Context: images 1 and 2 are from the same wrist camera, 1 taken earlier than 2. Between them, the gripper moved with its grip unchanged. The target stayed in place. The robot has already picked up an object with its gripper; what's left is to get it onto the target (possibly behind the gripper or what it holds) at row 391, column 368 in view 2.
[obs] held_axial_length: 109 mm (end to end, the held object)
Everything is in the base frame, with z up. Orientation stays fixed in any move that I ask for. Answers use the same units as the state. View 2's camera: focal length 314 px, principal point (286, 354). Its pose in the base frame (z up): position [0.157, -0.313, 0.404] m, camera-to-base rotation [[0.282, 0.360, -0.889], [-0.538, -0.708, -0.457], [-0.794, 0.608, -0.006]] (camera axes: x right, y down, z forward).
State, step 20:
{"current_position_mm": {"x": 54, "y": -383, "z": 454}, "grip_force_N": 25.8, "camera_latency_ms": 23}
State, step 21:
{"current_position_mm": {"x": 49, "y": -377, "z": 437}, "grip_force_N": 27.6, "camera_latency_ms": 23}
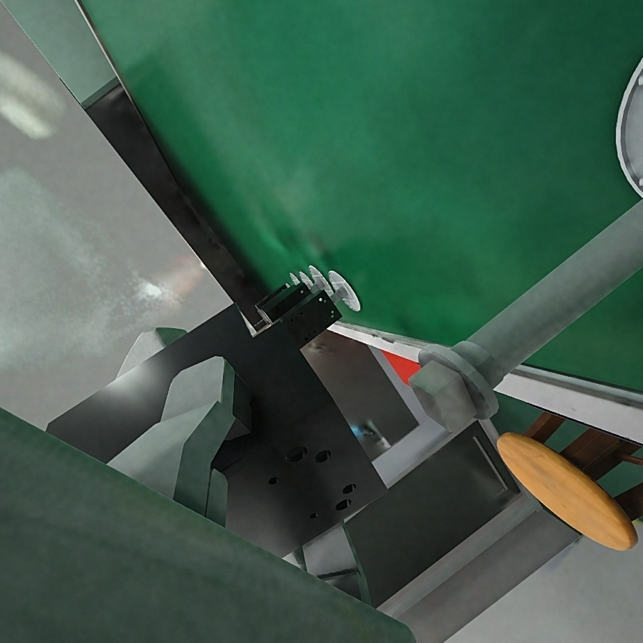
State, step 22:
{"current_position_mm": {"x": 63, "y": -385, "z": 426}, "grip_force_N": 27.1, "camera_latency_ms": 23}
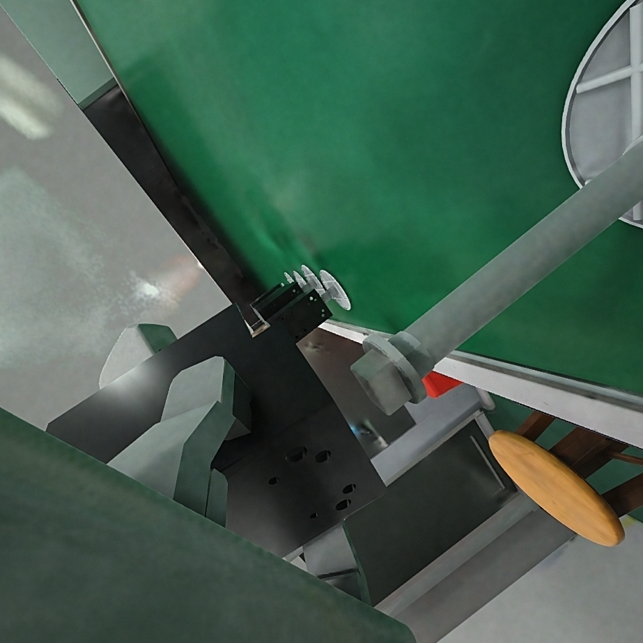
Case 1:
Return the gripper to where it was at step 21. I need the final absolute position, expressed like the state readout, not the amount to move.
{"x": 49, "y": -377, "z": 437}
